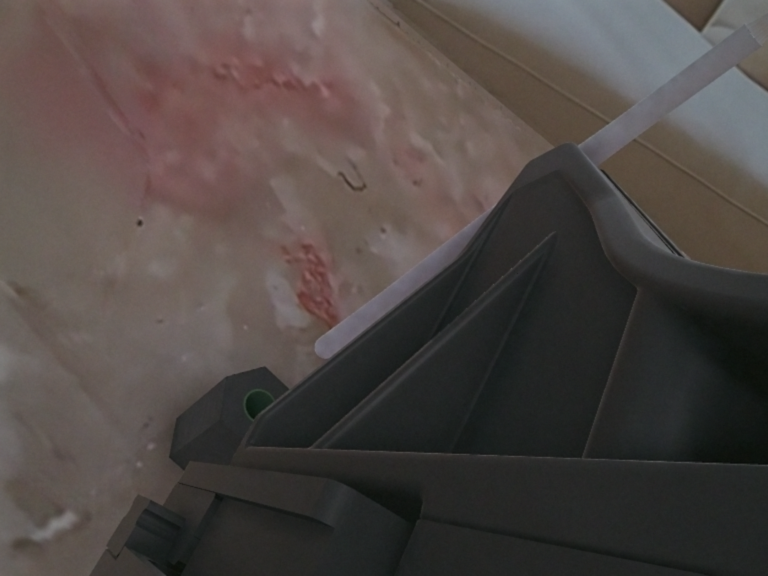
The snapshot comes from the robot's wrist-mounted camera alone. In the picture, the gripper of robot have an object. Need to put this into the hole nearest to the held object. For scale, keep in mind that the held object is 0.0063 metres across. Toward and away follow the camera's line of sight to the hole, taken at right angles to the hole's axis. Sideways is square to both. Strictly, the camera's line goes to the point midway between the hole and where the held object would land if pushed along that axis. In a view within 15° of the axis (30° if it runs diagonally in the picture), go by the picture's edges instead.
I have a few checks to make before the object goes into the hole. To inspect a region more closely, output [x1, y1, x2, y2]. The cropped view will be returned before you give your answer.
[200, 280, 400, 480]
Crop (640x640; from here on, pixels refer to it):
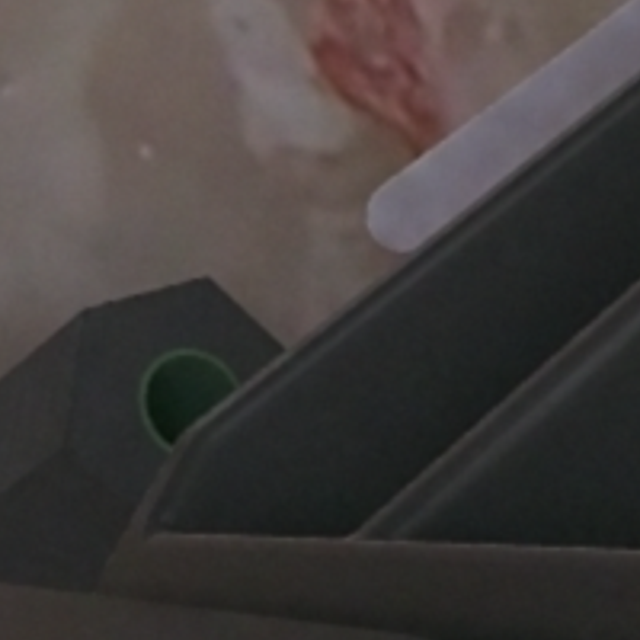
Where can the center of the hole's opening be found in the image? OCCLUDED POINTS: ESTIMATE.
(193, 404)
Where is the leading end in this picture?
(384, 229)
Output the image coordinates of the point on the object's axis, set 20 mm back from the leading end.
(513, 135)
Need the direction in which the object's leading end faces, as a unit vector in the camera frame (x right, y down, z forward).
[-0.59, 0.44, 0.68]
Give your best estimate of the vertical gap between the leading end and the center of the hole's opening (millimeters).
41.6
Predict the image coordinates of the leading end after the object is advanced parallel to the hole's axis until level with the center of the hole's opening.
(174, 383)
